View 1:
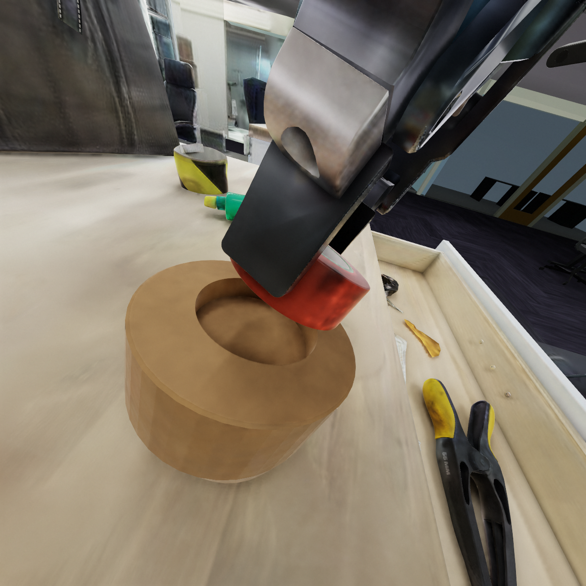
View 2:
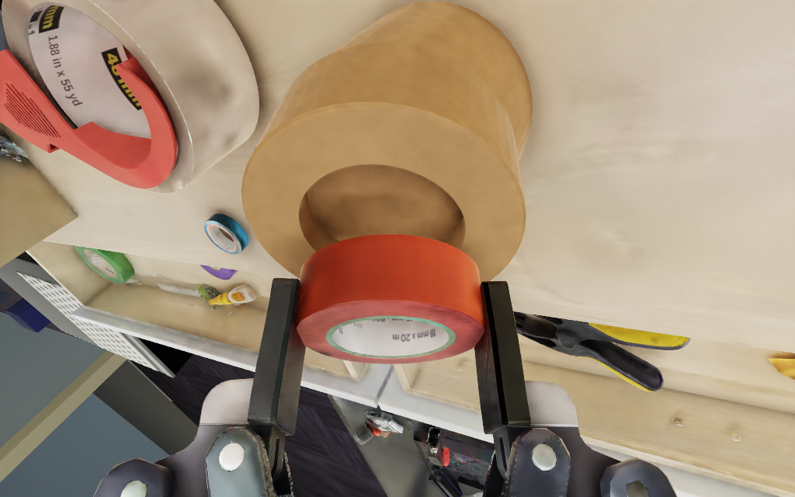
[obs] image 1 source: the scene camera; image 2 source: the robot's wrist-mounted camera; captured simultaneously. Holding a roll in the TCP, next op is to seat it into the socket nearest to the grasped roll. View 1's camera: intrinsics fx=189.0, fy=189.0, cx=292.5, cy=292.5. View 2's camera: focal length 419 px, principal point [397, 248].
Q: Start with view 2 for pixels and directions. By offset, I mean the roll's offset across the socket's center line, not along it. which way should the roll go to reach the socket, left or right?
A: left
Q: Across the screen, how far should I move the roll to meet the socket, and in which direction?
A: 5 mm to the left
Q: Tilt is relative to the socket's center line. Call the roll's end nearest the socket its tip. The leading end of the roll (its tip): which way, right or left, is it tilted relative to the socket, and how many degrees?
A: Left, 7°
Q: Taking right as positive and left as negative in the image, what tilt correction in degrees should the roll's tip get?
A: 7°
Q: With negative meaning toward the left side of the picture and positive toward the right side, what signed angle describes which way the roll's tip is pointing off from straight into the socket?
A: -7°
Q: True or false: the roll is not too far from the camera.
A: False
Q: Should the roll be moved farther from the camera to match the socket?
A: No
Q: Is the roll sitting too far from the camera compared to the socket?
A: Yes
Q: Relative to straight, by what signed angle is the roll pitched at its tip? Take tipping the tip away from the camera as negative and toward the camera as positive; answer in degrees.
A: +10°
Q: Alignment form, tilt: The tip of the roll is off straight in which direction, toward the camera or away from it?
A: The tip is off straight by 10° toward the camera.
